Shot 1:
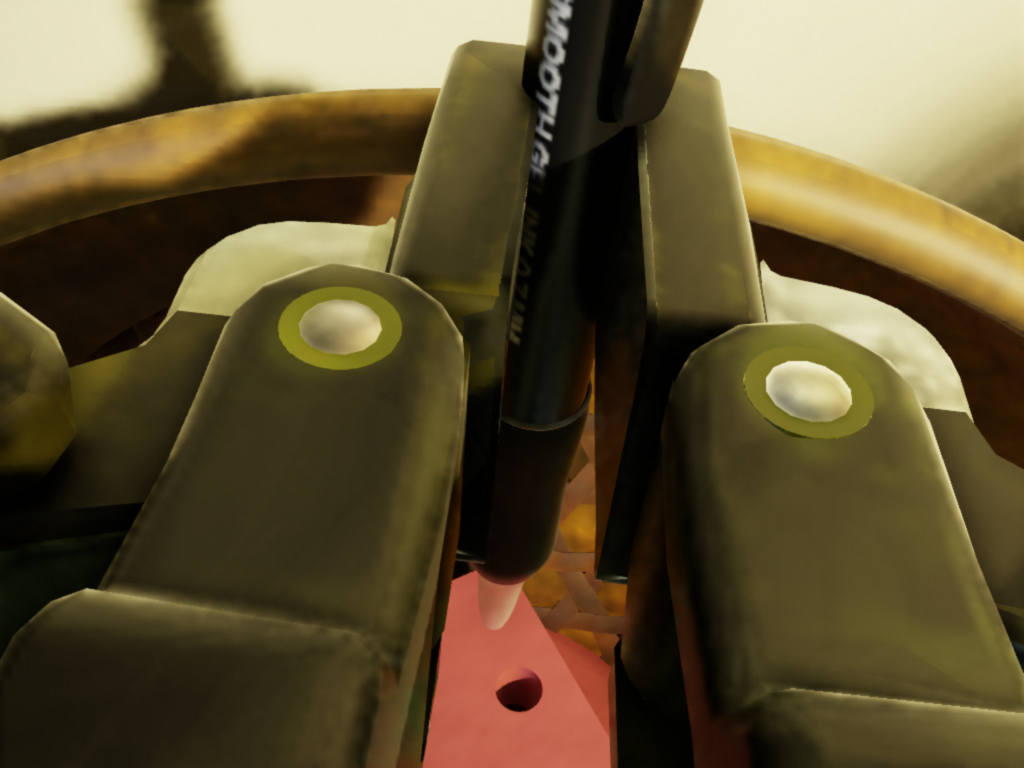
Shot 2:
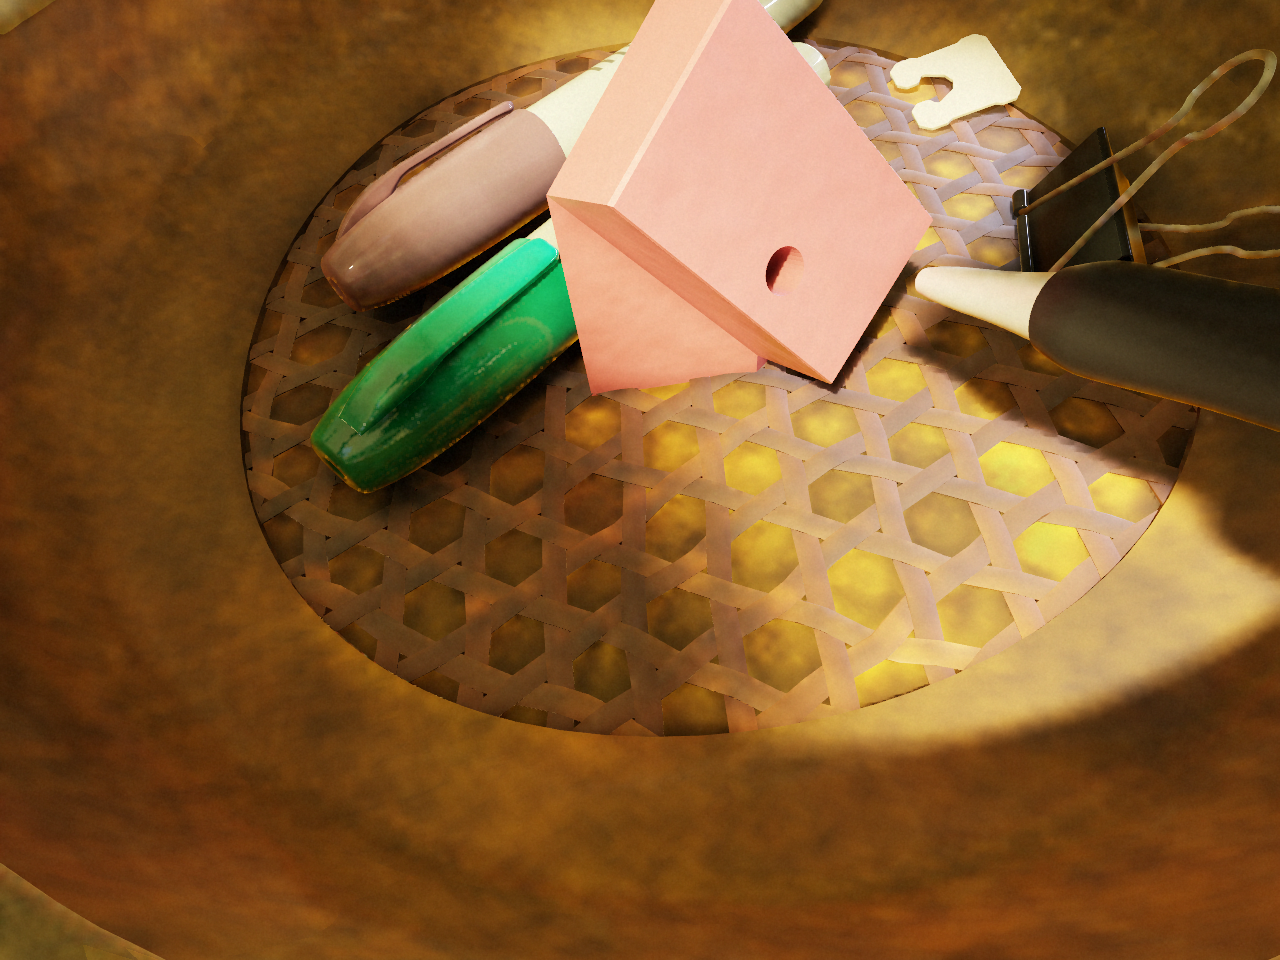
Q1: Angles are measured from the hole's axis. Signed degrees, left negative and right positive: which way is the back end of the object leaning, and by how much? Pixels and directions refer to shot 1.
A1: +2°

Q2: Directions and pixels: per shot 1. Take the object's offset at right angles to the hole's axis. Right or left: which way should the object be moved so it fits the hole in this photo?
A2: right
